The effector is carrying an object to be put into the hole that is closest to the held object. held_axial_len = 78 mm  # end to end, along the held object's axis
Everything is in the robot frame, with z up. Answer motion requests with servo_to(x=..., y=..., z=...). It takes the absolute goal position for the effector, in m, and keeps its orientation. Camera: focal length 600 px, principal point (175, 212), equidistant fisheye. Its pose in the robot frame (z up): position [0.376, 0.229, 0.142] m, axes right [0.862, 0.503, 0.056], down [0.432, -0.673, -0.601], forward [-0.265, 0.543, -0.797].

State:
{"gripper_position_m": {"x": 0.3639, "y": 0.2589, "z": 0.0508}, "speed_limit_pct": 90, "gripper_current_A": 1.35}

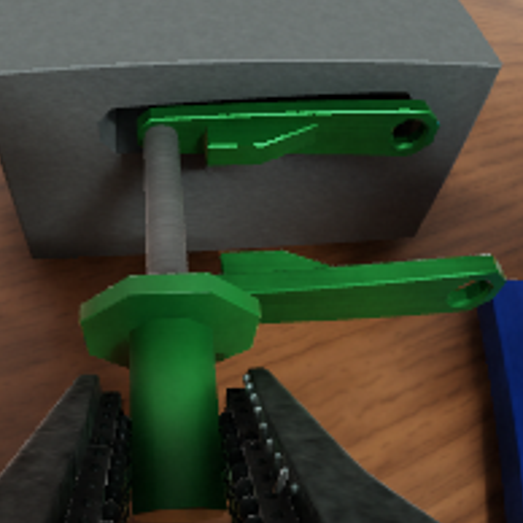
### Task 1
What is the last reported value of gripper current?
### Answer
1.35 A
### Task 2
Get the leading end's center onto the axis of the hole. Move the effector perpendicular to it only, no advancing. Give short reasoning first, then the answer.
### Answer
Now at {"x": 0.3639, "y": 0.2589, "z": 0.0508}
Move by {"x": -0.0046, "y": -0.0032, "z": -0.0024}
x: 0.3639 - 0.0046 = 0.3593
y: 0.2589 - 0.0032 = 0.2557
z: 0.0508 - 0.0024 = 0.0484
Answer: servo_to(x=0.3593, y=0.2557, z=0.0484)
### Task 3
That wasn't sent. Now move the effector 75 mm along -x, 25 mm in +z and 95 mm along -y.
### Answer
servo_to(x=0.2889, y=0.1639, z=0.0758)
